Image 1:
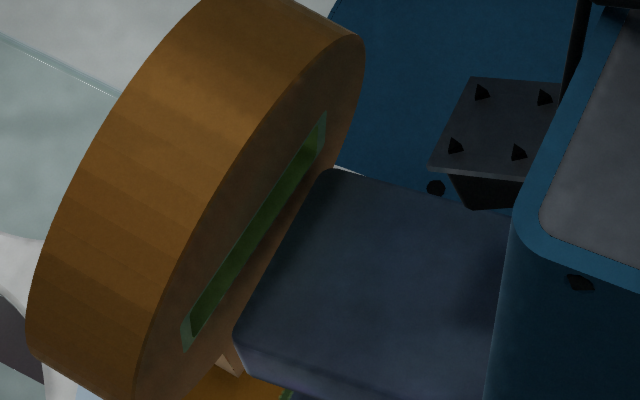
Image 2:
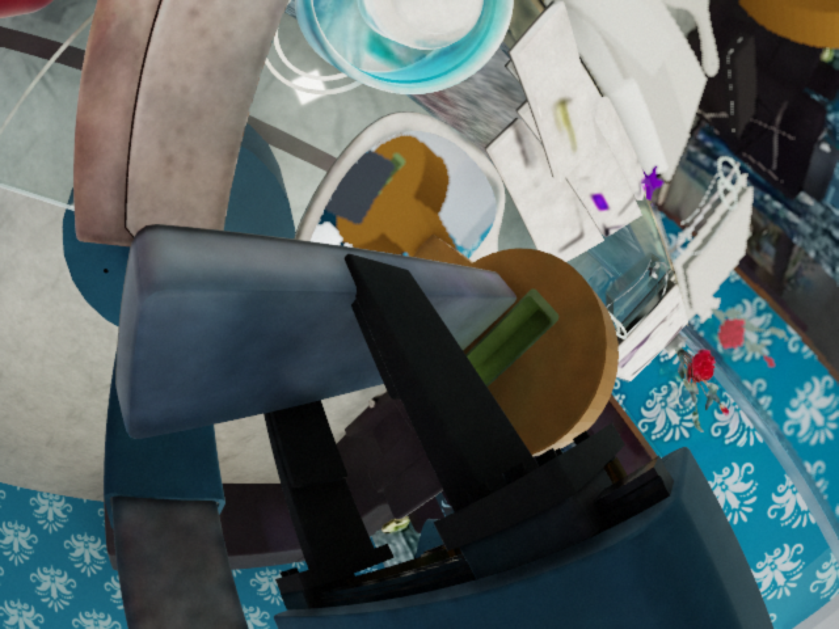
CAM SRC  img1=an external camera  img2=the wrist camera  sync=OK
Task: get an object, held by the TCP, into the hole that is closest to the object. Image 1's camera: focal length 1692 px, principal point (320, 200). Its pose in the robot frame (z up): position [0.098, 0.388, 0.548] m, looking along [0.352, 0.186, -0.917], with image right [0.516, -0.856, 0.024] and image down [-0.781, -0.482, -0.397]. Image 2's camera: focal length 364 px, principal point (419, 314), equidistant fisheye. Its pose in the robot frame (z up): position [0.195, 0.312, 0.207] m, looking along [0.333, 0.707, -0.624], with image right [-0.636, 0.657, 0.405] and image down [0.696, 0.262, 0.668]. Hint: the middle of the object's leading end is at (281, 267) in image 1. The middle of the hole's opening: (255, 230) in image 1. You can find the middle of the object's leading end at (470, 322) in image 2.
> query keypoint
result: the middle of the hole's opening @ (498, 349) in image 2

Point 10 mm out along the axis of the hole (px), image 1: (286, 248)
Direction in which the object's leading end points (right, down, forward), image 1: [-0.88, -0.25, 0.41]

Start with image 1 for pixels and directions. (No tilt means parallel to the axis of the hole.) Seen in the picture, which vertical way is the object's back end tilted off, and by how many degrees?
Up, 12°

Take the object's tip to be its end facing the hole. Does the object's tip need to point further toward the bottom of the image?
No
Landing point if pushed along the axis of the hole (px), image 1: (259, 254)
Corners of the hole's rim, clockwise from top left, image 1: (318, 122), (316, 155), (192, 340), (189, 313)

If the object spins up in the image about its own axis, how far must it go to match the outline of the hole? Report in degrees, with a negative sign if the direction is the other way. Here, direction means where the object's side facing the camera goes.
-5

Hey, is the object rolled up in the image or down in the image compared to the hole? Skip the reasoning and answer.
Up
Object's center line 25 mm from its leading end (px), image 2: (448, 324)
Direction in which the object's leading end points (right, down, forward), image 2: [0.58, -0.03, 0.82]

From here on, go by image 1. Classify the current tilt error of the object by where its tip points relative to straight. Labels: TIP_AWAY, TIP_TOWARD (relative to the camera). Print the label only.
TIP_AWAY

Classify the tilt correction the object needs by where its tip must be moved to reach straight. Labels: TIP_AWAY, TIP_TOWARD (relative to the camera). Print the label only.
TIP_TOWARD

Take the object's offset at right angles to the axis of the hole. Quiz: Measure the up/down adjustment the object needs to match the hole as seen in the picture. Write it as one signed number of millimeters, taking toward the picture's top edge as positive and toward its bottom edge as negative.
+5 mm

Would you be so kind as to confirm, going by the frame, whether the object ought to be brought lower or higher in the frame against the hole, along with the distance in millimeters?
Higher, 5 mm
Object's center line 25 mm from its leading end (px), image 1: (359, 290)

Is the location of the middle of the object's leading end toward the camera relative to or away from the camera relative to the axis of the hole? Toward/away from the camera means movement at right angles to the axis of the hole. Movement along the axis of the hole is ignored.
Away
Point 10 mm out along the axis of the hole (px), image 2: (489, 345)
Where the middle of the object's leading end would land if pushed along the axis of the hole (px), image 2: (477, 325)
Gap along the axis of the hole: 8 mm
